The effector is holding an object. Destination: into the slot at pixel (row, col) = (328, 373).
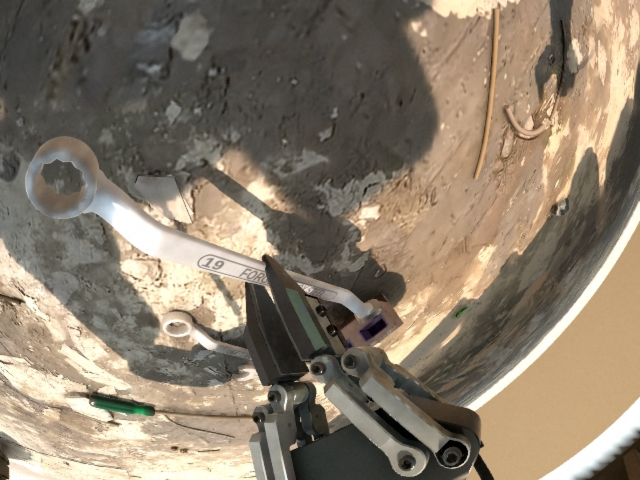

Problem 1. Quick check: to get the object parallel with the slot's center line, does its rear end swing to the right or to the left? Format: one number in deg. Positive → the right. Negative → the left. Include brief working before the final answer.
Leading end at (372, 312)
50 mm back along its center line: (353, 308)
If it were straight, that would be at (355, 311)
The difference has a component of 2.7 px to the left
At about 1.18 px/mm, that's 2.7 / 1.18 = 2.3 mm
Its rear end leans asin(2.3 / 50) = 3° that way, so its leading end points to the right
Answer: +3
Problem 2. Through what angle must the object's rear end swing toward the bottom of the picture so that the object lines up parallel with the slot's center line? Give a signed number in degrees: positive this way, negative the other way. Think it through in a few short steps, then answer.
Leading end at (372, 312)
50 mm back along its center line: (353, 308)
If it were straight, that would be at (355, 311)
The difference has a component of 3.1 px toward the top of the picture
At about 1.24 px/mm, that's 3.1 / 1.24 = 2.5 mm
Its rear end leans asin(2.5 / 50) = 3° that way, so its leading end points toward the bottom of the picture
Answer: +3
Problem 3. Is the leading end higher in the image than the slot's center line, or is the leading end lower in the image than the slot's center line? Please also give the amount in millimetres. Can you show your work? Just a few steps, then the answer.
Leading end at (372, 312), slot at (373, 328)
Gap along the axis ≈ 26.6 mm
Pushed straight in, it lands at (379, 312)
Its miss has a component of 15.9 px toward the top of the picture
Scale that way ≈ 0.94 px/mm
Offset = 15.9 / 0.94 = 16.9 mm
Answer: Higher, 16.9 mm
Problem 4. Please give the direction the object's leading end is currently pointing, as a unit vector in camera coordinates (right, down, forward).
[0.49, 0.29, 0.82]
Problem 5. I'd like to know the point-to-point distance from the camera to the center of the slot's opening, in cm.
30.0 cm
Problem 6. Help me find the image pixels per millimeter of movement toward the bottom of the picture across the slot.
0.9
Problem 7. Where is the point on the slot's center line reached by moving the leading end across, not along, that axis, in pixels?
(365, 329)
